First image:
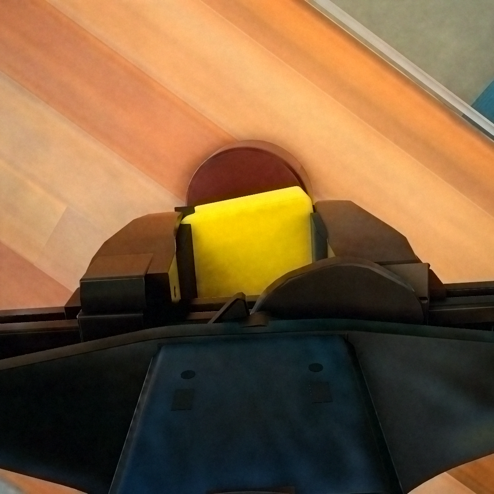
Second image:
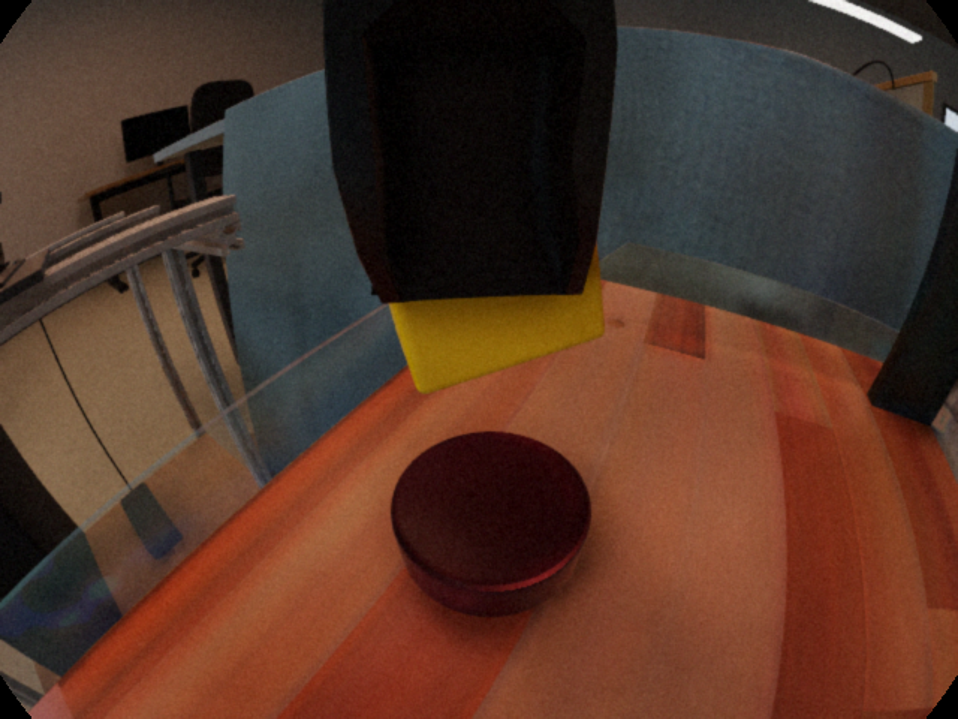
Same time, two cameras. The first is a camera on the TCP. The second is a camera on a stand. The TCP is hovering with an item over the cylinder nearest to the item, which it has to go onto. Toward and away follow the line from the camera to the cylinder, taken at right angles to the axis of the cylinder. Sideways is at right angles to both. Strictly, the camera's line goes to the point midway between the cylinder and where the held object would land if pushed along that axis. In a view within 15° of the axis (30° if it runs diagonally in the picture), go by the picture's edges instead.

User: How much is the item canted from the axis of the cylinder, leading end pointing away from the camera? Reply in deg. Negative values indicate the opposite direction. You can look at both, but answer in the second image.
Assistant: -7.6
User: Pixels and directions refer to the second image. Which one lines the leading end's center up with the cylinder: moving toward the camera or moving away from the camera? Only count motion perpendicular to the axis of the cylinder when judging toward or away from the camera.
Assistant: Toward
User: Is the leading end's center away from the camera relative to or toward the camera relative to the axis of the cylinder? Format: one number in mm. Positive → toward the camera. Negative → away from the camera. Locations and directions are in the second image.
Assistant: -8.8
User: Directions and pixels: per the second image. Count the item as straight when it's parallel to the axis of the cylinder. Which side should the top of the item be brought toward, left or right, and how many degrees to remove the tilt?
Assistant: Right, 10.9°
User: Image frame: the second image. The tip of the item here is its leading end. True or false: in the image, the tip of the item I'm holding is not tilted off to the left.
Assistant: True
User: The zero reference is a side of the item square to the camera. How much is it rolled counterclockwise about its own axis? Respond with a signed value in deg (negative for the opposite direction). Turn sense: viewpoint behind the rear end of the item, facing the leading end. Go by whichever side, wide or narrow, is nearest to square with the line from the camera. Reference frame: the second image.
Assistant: 14.2
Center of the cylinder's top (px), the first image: (246, 211)
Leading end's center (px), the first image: (256, 247)
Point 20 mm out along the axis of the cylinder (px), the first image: (234, 230)
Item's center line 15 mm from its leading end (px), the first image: (256, 258)
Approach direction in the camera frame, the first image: [0.17, -0.34, 0.93]
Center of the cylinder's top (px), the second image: (491, 496)
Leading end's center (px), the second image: (487, 334)
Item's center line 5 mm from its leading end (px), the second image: (482, 306)
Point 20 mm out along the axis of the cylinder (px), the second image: (492, 426)
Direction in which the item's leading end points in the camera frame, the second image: [0.19, 0.89, 0.42]
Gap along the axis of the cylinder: 33.0 mm
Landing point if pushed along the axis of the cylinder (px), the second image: (487, 465)
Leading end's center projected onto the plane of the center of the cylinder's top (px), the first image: (272, 213)
